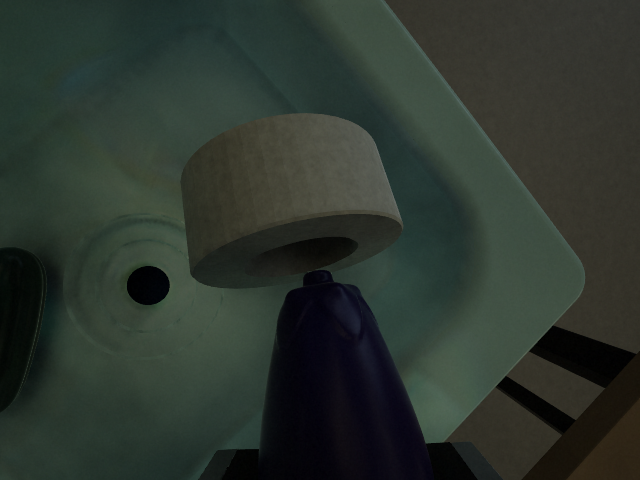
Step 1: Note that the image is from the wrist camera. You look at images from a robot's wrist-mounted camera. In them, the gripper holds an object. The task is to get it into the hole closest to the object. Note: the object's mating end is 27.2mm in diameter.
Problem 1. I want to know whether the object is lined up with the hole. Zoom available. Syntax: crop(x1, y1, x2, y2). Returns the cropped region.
crop(90, 130, 440, 480)
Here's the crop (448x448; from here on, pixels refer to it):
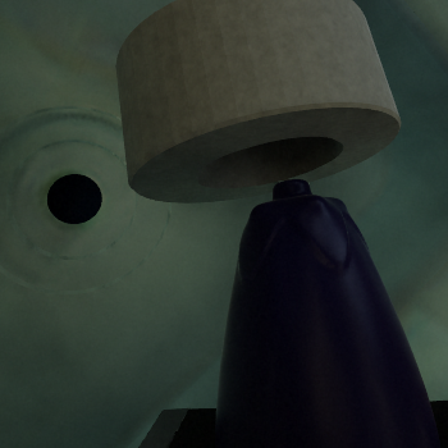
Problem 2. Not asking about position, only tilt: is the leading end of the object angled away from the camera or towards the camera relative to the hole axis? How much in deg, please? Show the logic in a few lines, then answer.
If it were straight, the object would be seen about 77° from end-on
It's seen about 80° from end-on
Its rear end leans 80 - 77 = 3° away from the camera, so its leading end points towards the camera
Answer: 3° towards
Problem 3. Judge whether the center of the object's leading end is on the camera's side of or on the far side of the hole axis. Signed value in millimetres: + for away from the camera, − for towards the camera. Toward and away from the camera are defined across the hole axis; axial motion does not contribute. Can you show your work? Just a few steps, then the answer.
Leading end at (289, 180), hole at (271, 165)
Gap along the axis ≈ 3.8 mm
Pushed straight in, it lands at (285, 162)
Its miss has a component of 0.5 px towards the camera
Scale that way ≈ 1.33 px/mm
Offset = 0.5 / 1.33 = 0.4 mm
Answer: -0.4
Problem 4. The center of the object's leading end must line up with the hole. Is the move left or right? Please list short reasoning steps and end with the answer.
Leading end at (289, 180), hole at (271, 165)
Gap along the axis ≈ 3.8 mm
Pushed straight in, it lands at (285, 162)
Its miss has a component of 14.8 px right
Scale that way ≈ 5.07 px/mm
Offset = 14.8 / 5.07 = 2.9 mm
Answer: left
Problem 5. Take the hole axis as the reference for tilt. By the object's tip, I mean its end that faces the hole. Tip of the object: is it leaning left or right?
Right.
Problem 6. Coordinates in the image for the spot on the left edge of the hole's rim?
(197, 183)
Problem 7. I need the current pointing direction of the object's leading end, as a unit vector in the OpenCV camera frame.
[-0.14, -0.95, 0.27]
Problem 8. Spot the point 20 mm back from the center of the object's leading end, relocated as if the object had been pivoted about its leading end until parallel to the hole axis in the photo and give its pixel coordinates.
(315, 287)
